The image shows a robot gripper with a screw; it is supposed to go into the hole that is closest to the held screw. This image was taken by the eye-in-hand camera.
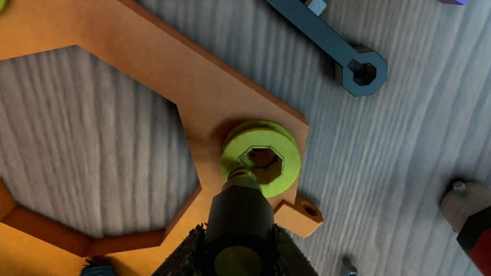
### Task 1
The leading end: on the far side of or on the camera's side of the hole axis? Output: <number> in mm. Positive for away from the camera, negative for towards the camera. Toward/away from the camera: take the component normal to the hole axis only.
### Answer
3
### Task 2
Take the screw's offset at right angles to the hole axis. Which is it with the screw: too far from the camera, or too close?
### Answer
Too far from the camera, 3 mm.
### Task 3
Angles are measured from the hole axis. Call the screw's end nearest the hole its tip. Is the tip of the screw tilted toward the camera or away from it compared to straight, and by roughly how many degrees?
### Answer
Away from the camera, 6°
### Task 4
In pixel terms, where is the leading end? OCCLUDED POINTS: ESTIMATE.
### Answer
(242,176)
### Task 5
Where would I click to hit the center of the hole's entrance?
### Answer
(260,166)
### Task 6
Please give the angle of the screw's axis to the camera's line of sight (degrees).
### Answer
26 degrees
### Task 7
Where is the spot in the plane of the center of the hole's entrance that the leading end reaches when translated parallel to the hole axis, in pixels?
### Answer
(242,173)
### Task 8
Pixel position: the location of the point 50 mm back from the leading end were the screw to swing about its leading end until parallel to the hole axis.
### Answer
(240,272)
